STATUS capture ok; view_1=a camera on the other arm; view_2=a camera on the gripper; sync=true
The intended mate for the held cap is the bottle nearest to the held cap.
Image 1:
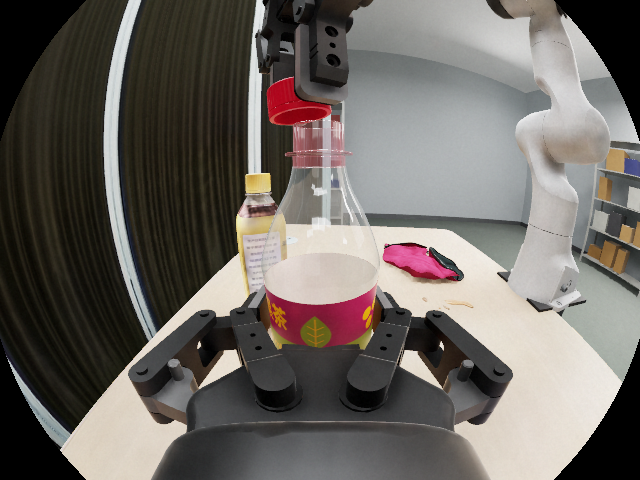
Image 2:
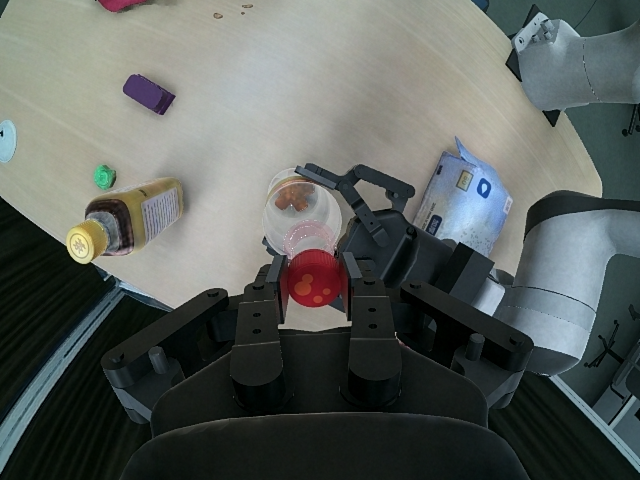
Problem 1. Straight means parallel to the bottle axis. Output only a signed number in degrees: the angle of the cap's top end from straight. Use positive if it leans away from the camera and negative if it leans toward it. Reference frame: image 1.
3

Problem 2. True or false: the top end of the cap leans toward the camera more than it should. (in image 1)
False

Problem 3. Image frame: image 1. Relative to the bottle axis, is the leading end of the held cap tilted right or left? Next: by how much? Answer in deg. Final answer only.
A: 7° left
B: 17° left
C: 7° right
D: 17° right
C

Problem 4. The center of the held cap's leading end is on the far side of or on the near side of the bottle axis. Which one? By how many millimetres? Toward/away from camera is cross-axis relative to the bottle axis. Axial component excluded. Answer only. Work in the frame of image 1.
4 mm to the near side

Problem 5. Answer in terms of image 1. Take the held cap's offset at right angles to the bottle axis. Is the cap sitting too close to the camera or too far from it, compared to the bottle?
Too close

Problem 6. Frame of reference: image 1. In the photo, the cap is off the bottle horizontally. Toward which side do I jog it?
The right side

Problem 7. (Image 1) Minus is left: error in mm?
-9 mm
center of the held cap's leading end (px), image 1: (300, 116)
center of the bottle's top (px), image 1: (318, 124)
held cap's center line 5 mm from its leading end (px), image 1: (299, 107)
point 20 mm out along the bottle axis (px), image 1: (318, 86)
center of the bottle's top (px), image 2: (312, 254)
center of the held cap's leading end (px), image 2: (313, 271)
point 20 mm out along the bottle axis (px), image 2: (317, 268)
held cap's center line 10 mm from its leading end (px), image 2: (314, 281)
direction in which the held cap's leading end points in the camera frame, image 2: [-0.05, -0.40, 0.91]
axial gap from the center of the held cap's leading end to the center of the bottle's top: 3 mm
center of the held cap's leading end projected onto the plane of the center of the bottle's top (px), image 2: (313, 269)
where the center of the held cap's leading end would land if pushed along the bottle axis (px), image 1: (300, 122)
